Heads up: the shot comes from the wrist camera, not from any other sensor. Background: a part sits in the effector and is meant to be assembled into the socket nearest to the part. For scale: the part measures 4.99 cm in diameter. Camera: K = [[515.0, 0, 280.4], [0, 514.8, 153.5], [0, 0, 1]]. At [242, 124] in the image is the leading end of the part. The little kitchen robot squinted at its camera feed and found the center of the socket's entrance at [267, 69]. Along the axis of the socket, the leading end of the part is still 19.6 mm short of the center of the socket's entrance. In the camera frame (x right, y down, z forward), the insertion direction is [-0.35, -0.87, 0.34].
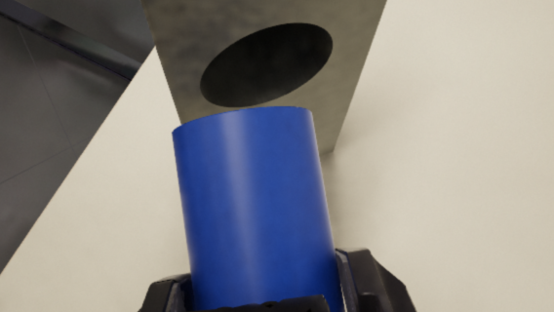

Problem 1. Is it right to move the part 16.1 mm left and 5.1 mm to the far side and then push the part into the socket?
No. That move goes the wrong way. Tilt the part's tail end 12.6° right and 12.8° to the near side, pivoting on its leading end. Move the part 16.1 mm right and 5.1 mm to the far side. Then push it straight in.
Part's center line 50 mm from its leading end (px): [264, 265]
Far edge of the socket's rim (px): [276, 98]
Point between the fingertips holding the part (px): [265, 267]
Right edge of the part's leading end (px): [311, 112]
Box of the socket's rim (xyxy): [200, 22, 332, 107]
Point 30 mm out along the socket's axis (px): [296, 137]
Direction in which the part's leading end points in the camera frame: [-0.16, -0.98, 0.12]
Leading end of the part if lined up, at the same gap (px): [286, 113]
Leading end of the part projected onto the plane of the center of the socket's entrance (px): [225, 79]
